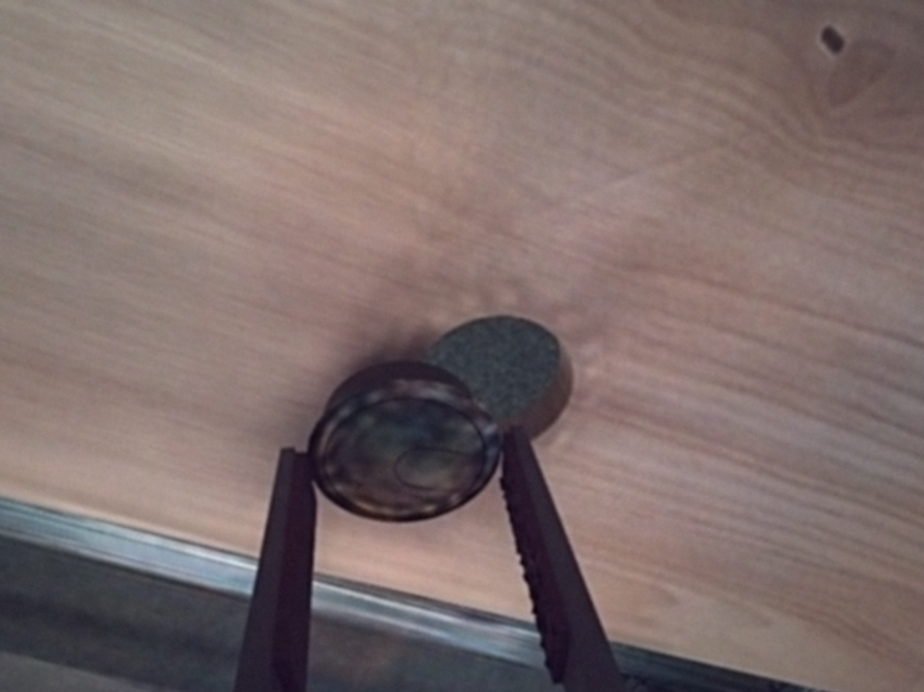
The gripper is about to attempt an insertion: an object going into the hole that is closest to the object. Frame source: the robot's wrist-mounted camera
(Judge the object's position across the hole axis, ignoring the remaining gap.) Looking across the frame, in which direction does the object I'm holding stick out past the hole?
To the left.
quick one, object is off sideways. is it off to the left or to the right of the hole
to the left
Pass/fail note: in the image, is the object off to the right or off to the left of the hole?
Off to the left
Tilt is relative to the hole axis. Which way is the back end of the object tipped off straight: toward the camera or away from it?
The back end is tipped away from the camera.
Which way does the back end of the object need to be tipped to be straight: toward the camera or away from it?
The back end needs to be tipped toward the camera.
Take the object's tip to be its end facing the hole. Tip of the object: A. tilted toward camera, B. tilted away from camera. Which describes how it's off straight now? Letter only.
A
